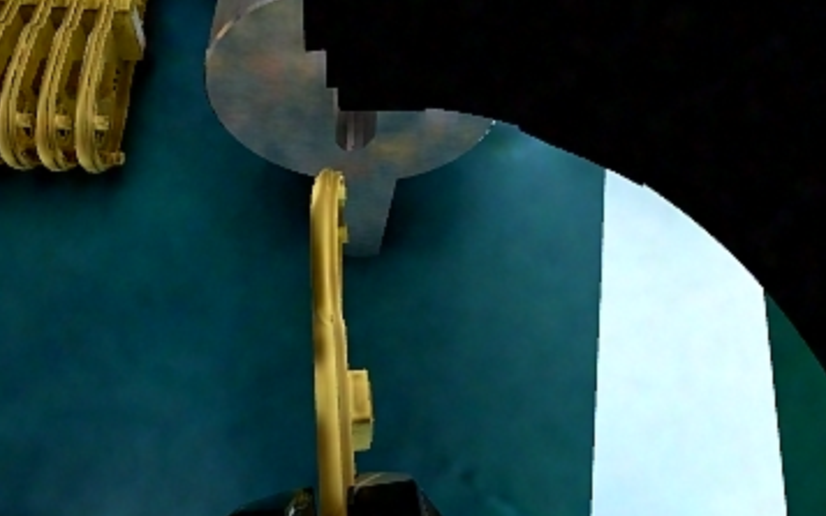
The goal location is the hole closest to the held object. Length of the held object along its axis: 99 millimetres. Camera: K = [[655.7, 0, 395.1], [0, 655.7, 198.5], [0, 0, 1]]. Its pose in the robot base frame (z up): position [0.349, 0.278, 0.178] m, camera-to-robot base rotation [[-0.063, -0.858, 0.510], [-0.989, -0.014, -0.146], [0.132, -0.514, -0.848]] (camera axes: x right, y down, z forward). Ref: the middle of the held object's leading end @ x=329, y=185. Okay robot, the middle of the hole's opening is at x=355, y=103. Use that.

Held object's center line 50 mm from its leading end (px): x=344, y=436
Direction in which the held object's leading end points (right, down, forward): [-0.10, -0.85, 0.52]
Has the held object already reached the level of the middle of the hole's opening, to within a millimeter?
No
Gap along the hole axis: 1.50 cm
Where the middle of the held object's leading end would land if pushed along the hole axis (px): x=333, y=127
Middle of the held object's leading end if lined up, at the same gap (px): x=352, y=162
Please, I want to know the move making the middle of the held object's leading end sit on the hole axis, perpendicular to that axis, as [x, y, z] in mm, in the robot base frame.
[-0.3, -4.0, 8.8]
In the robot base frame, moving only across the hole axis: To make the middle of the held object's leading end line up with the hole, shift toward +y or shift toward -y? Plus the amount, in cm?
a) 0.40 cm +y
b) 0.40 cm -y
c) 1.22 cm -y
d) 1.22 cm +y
b
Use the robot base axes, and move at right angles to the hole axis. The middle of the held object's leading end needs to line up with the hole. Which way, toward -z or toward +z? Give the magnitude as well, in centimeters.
+z, 0.88 cm
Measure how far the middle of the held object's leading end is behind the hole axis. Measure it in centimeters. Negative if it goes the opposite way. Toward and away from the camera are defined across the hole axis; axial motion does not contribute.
0.87
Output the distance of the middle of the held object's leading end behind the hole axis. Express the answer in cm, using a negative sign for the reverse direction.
0.87
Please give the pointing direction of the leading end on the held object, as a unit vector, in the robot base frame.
[1.00, 0.04, -0.01]
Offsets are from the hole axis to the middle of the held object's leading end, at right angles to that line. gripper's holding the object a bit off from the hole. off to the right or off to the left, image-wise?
to the left
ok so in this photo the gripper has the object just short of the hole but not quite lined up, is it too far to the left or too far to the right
too far to the left
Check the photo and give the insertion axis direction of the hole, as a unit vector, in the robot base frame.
[1.00, -0.07, 0.00]
